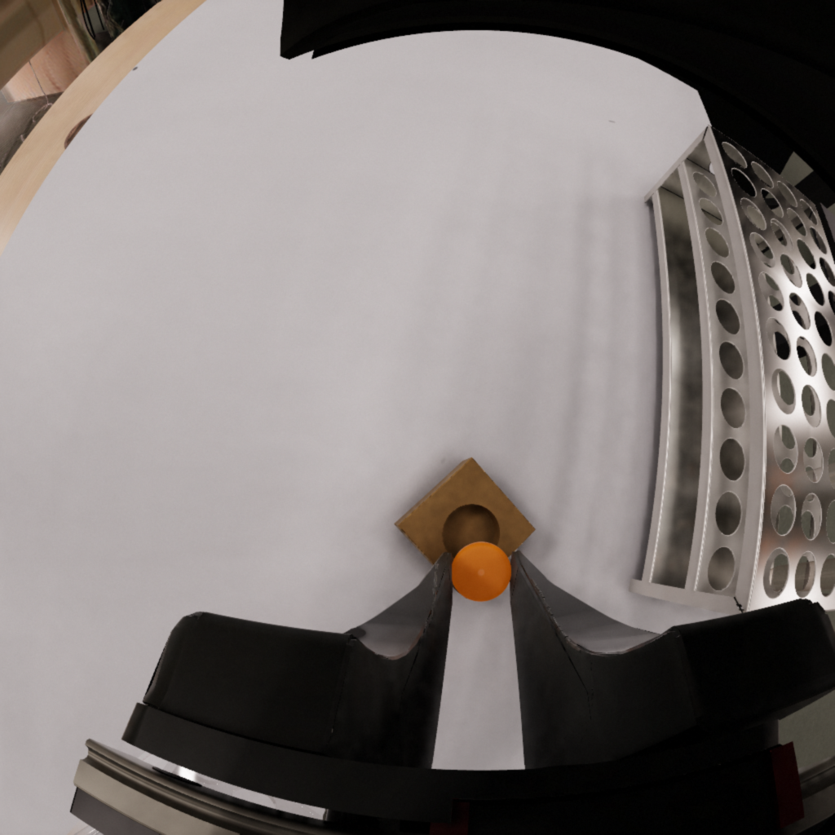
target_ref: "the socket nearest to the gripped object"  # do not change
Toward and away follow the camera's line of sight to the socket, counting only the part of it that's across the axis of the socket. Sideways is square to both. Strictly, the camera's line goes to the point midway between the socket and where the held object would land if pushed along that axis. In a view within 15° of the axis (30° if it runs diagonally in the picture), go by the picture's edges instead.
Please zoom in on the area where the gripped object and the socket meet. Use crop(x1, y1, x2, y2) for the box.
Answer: crop(350, 430, 570, 650)
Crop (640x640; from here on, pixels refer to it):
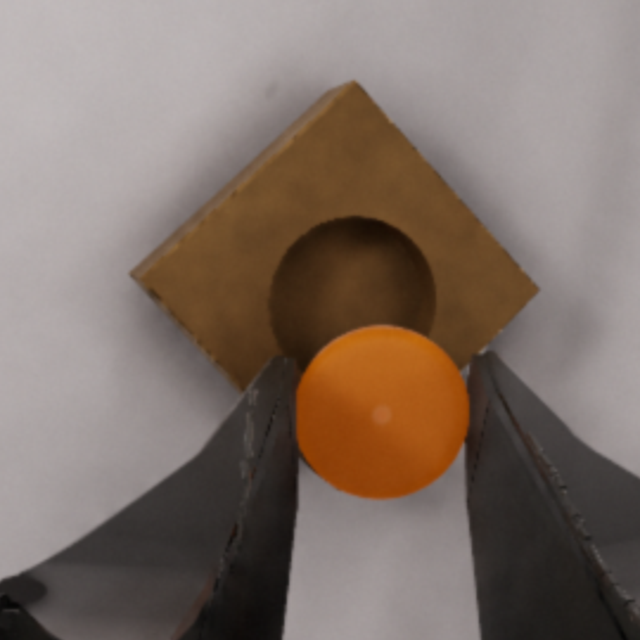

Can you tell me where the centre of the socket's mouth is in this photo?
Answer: [354, 302]

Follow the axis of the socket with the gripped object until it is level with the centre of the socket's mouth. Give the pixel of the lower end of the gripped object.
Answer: [360, 398]

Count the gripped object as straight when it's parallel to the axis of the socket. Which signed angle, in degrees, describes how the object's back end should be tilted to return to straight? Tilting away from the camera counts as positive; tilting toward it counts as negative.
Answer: +16.7°

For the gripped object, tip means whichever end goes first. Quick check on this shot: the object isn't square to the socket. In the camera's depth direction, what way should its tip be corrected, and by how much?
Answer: Toward the camera, 16.7°

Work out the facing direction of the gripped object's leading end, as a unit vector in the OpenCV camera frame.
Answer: [0.13, 0.27, 0.95]

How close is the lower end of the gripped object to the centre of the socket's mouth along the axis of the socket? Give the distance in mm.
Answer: 8.7 mm

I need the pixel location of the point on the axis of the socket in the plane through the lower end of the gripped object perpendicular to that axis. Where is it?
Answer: [373, 307]

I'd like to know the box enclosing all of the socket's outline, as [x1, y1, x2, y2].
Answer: [269, 216, 435, 388]

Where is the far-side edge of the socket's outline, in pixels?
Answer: [431, 330]

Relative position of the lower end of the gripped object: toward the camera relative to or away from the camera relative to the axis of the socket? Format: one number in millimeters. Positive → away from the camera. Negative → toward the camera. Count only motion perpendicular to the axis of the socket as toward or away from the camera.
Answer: 5.5

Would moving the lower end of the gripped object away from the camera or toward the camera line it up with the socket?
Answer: toward

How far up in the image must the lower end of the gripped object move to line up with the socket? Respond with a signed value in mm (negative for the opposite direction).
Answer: 11.7

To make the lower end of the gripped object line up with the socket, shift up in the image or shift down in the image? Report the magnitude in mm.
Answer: 11.7 mm up

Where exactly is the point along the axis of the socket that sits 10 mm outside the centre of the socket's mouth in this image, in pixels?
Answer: [376, 307]

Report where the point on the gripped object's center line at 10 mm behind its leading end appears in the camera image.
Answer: [381, 414]
